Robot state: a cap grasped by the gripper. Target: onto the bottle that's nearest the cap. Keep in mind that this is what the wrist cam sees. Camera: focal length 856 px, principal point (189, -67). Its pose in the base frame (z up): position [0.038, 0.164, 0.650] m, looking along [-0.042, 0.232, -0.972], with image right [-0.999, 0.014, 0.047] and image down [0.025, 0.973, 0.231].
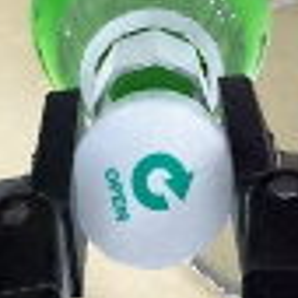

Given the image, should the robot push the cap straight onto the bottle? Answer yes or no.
No. Tilt the cap's rear end 20° to the far side, pivoting on its leading end. Move the cap 6.9 mm to the near side. Then push it straight on.
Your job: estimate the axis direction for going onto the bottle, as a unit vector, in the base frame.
[0.00, 0.00, -1.00]
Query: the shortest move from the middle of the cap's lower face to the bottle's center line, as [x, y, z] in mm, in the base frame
[0.3, -6.9, 0.0]
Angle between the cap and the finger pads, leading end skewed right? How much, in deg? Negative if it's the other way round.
0
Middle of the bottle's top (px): (152, 113)
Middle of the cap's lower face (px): (155, 165)
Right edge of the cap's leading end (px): (230, 163)
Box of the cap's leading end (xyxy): [80, 89, 229, 242]
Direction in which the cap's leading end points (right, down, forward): [-0.02, 0.12, 0.99]
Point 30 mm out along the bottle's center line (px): (153, 189)
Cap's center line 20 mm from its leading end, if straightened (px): (156, 221)
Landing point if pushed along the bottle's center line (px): (154, 143)
